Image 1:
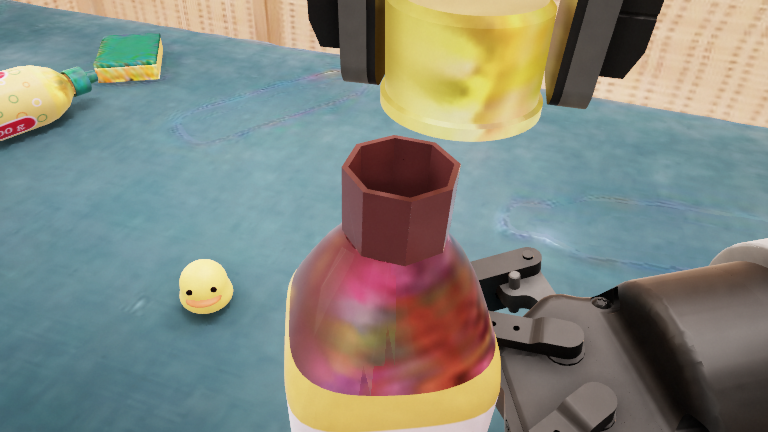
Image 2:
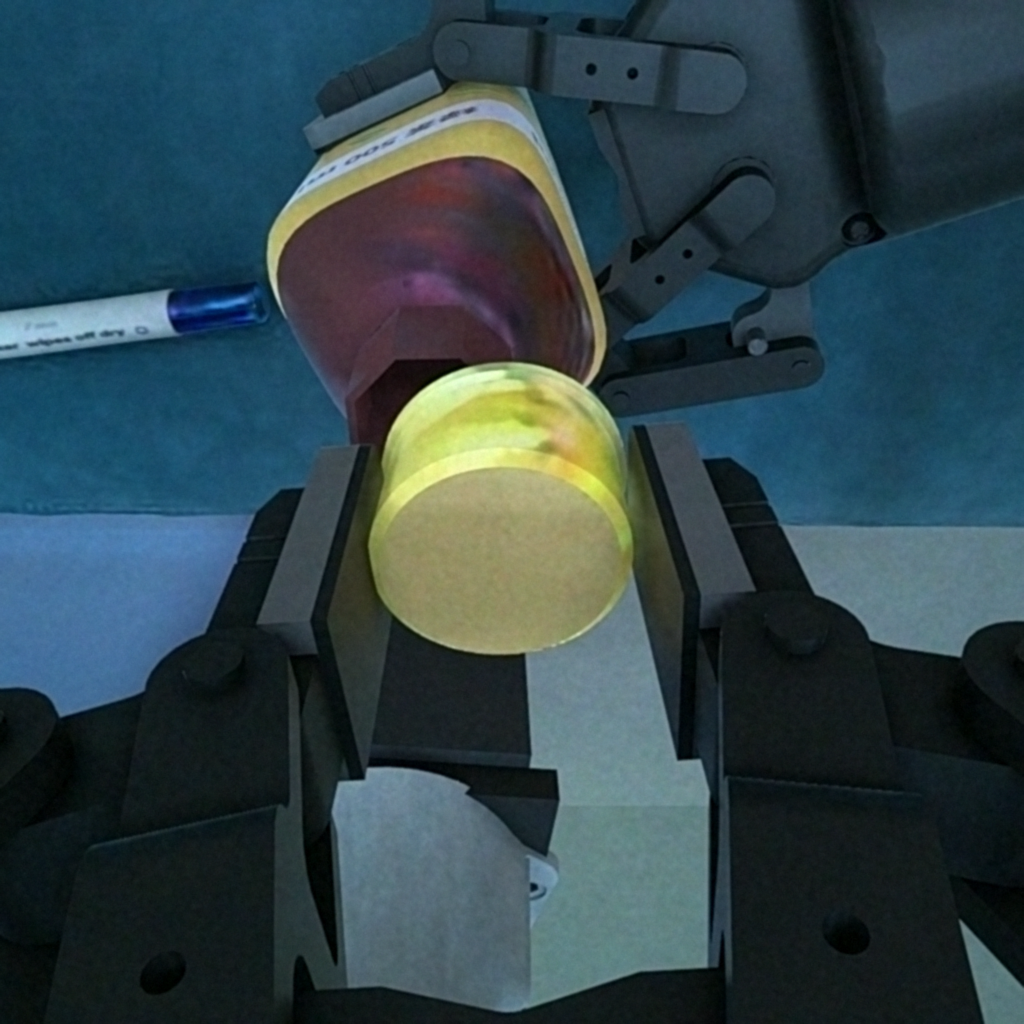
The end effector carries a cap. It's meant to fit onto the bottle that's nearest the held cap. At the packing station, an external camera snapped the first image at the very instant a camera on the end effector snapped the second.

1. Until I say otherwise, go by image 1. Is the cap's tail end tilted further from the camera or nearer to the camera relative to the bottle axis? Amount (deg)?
nearer, 0.7 degrees
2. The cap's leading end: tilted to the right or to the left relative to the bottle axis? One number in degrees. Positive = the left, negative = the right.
-1.1
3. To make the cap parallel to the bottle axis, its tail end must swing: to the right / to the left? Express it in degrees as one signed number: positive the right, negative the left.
1.1
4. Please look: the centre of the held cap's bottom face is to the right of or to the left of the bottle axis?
right
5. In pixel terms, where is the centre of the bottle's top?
[402, 165]
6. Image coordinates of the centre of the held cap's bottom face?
[459, 103]
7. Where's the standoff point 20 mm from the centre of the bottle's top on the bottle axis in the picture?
[408, 83]
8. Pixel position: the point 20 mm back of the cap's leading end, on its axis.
[471, 5]
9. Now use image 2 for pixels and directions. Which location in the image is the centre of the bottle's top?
[432, 429]
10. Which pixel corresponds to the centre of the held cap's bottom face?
[504, 469]
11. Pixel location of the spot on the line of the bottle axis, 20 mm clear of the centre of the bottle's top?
[425, 495]
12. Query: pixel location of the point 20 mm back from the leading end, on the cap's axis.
[505, 554]
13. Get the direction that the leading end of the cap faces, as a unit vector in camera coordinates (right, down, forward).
[-0.01, -0.55, 0.84]
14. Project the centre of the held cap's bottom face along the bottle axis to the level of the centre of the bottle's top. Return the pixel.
[501, 417]
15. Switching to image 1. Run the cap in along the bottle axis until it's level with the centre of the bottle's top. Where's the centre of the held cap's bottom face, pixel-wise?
[449, 169]
